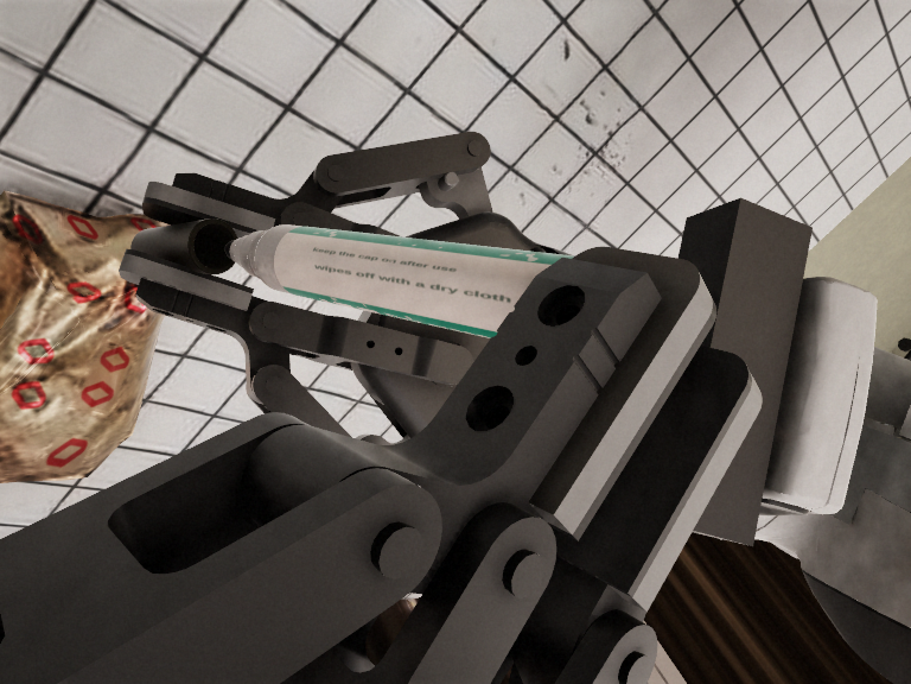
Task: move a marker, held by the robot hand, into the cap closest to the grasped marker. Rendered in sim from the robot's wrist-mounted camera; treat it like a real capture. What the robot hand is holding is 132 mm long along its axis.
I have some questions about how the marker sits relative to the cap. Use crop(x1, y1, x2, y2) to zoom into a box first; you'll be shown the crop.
crop(80, 170, 290, 380)
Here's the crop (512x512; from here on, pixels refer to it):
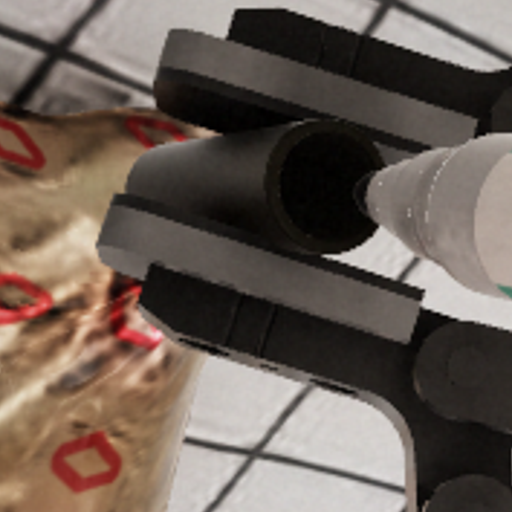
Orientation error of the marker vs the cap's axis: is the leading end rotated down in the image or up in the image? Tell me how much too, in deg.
up, 6°
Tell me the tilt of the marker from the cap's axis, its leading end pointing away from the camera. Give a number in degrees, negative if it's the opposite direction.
1
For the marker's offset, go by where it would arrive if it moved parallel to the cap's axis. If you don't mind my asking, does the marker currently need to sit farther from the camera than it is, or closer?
farther
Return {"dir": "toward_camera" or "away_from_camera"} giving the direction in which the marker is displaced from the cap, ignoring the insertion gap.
{"dir": "toward_camera"}
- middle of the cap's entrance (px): (331, 186)
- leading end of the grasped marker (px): (358, 191)
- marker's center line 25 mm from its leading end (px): (481, 212)
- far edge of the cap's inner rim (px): (381, 184)
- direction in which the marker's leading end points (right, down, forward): [-0.68, -0.16, 0.71]
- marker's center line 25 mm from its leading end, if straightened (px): (484, 184)
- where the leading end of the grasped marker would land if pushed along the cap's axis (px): (260, 197)
